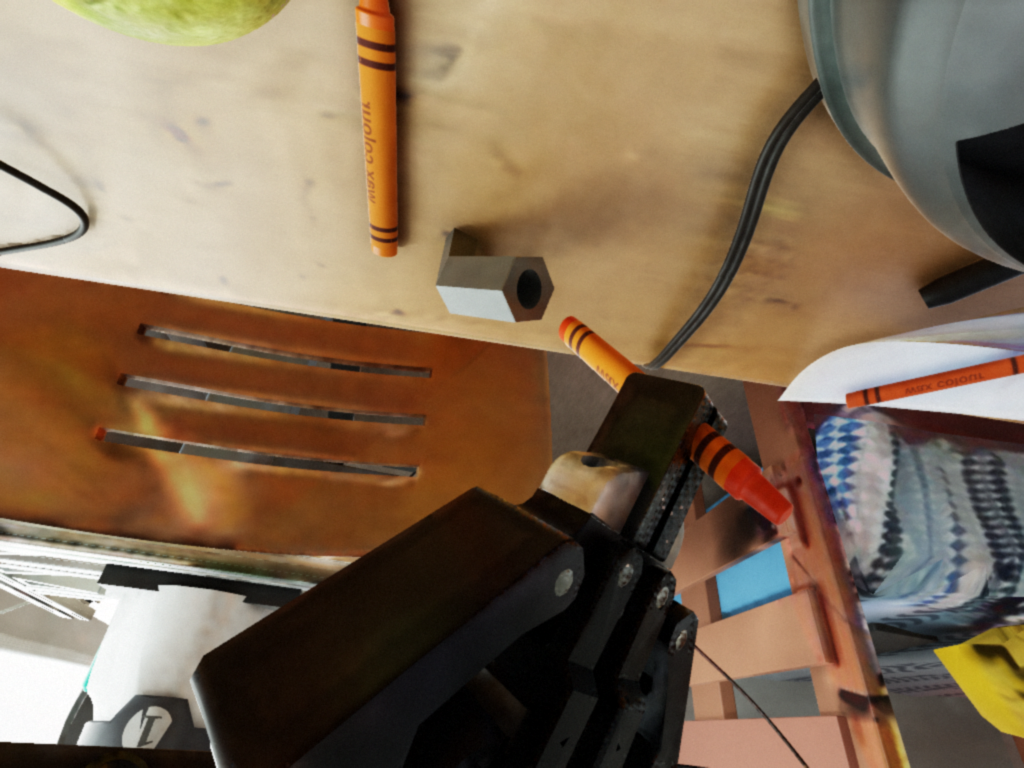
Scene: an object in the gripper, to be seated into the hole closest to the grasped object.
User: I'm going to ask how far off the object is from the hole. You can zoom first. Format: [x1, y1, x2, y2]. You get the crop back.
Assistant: [440, 230, 640, 430]
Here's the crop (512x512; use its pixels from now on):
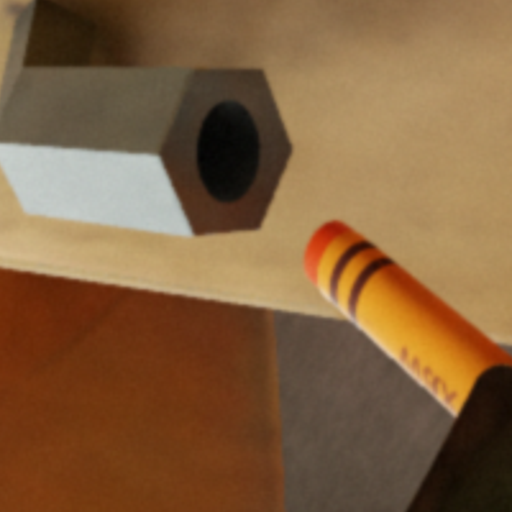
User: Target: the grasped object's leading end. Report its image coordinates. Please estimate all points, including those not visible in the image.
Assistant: (325, 250)
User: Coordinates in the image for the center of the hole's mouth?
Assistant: (228, 152)
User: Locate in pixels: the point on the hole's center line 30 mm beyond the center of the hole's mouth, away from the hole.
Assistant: (432, 166)
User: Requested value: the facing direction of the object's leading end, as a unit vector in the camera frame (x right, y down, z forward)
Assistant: [-0.41, -0.51, 0.76]
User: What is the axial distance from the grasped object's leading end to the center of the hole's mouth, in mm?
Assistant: 3.3 mm
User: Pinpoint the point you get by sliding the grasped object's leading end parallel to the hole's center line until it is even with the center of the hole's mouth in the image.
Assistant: (305, 247)
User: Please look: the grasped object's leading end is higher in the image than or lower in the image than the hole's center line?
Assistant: lower
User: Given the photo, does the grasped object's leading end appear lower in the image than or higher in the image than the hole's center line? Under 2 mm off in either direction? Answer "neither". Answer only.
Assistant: lower
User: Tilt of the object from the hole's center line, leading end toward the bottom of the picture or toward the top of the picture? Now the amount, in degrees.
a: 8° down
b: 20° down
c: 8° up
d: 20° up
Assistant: d
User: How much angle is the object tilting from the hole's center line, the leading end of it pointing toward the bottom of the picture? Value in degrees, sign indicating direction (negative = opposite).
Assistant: -20
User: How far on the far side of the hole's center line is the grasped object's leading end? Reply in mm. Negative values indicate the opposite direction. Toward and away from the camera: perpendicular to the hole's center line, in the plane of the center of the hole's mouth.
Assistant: 15.2
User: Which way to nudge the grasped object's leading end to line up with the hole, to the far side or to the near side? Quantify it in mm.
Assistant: near side, 15.2 mm
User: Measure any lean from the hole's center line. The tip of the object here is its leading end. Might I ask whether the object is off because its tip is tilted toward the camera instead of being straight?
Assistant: No
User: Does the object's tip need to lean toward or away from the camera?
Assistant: It needs to lean toward the camera.
